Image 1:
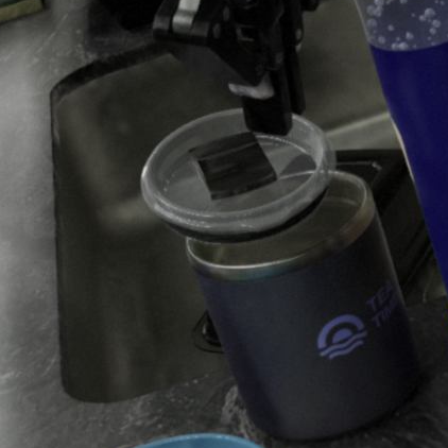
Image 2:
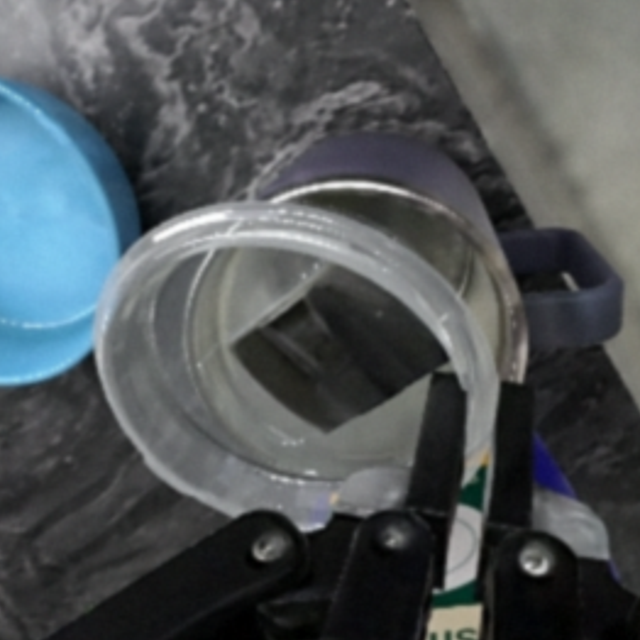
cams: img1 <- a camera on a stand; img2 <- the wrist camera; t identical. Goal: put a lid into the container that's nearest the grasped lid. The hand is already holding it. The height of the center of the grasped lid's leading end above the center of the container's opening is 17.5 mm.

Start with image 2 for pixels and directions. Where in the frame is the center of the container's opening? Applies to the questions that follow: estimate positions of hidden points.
[349, 356]
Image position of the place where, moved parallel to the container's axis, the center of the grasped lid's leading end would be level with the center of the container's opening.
[314, 328]
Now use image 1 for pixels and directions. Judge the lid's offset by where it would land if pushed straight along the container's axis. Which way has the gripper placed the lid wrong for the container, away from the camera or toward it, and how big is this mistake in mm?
Toward the camera, 3.1 mm.
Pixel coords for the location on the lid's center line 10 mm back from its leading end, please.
[239, 176]
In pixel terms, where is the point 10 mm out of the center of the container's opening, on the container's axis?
[270, 197]
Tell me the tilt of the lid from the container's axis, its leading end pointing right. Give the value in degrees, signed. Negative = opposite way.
-7
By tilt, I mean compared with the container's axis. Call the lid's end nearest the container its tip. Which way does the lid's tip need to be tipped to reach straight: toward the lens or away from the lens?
Toward the lens, by 12°.
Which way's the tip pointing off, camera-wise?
Away from the camera.
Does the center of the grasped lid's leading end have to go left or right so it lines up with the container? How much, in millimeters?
11.3 mm right
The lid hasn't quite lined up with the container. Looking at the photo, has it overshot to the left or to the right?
It has overshot to the left.
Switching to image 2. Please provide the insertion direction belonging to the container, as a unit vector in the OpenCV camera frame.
[0.12, -0.44, 0.89]
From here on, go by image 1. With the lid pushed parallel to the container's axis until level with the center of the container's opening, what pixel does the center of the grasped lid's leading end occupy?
[254, 226]
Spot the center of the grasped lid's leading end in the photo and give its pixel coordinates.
[243, 193]
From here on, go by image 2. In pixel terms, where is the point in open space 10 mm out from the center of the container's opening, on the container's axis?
[345, 373]
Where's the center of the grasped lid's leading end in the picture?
[303, 357]
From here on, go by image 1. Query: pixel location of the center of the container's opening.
[277, 216]
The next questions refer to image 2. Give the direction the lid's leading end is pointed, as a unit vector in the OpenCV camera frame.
[0.21, -0.61, 0.76]
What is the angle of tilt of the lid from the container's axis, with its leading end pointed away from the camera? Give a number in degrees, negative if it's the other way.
-13
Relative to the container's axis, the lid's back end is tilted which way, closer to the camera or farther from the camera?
farther
